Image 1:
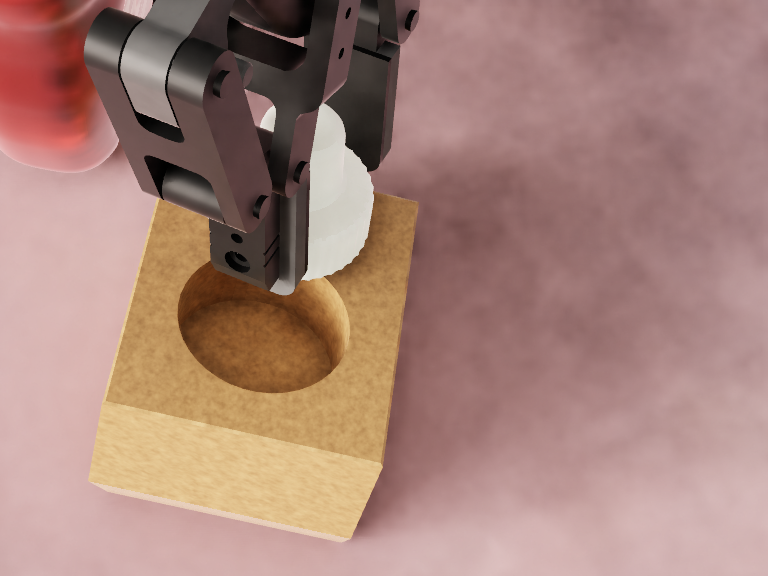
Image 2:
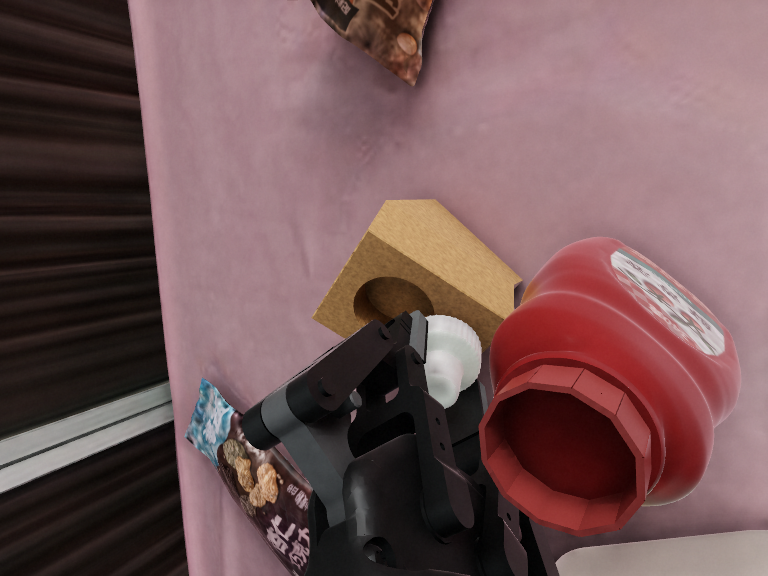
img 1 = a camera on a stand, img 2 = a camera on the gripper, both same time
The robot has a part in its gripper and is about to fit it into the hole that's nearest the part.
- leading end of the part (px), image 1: [288, 220]
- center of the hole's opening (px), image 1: [264, 319]
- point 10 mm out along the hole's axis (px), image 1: [271, 294]
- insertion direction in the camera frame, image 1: [-0.23, 0.59, 0.78]
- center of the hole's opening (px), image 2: [393, 312]
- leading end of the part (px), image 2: [440, 347]
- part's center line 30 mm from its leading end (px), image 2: [436, 388]
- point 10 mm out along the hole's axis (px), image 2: [388, 324]
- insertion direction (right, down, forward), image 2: [0.24, -0.53, 0.81]
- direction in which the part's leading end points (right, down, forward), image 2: [0.18, -0.49, 0.85]
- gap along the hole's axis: 2.2 mm
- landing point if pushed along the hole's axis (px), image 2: [441, 344]
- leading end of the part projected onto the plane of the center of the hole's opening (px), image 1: [286, 226]

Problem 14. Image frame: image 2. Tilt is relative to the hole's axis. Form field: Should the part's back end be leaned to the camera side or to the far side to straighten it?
The back end should be leaned 3.8° to the far side.

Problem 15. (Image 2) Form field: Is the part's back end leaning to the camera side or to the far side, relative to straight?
The back end leans 3.8° to the camera side.

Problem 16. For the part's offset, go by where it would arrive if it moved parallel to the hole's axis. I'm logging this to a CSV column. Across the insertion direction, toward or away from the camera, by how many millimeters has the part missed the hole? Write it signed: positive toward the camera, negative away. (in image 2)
-10.9

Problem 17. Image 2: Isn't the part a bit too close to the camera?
No

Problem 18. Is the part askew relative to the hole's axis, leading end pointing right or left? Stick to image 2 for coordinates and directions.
left
